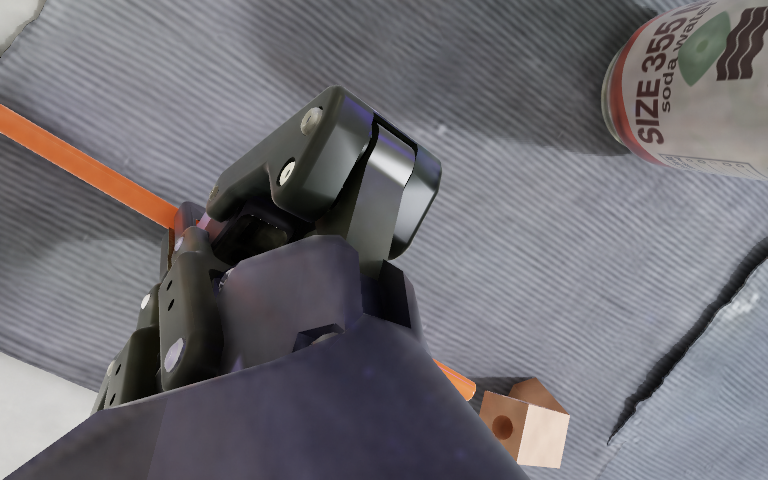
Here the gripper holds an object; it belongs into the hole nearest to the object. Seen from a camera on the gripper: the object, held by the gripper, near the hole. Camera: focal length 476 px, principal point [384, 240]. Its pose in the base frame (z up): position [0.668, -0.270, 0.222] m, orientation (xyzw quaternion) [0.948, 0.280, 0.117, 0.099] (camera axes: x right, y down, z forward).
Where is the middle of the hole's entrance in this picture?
[502, 427]
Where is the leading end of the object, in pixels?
[469, 391]
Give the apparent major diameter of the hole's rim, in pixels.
25
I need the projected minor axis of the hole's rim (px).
21
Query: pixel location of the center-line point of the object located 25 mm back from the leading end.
[419, 362]
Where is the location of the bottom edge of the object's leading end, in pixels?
[466, 401]
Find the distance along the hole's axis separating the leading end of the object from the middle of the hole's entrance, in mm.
15
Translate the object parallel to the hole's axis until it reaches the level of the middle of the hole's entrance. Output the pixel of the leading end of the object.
[489, 396]
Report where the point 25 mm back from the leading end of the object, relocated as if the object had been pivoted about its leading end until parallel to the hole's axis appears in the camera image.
[432, 381]
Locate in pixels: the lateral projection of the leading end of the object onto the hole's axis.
[482, 423]
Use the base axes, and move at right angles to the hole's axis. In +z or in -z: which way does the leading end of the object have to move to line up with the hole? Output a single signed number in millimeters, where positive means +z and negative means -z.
11
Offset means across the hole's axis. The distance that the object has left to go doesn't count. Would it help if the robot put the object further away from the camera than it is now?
No
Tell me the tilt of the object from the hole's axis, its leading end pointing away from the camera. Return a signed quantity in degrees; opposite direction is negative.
-27
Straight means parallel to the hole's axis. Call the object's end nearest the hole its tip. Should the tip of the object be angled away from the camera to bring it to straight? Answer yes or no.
yes
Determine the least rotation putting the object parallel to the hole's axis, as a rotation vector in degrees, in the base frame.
[0, 30, 0]
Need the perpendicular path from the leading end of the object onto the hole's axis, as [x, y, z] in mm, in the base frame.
[5.2, -5.0, 11.2]
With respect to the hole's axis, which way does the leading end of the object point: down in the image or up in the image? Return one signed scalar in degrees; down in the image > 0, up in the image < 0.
15
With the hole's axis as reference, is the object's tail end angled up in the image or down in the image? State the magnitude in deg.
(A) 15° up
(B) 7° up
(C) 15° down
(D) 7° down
A
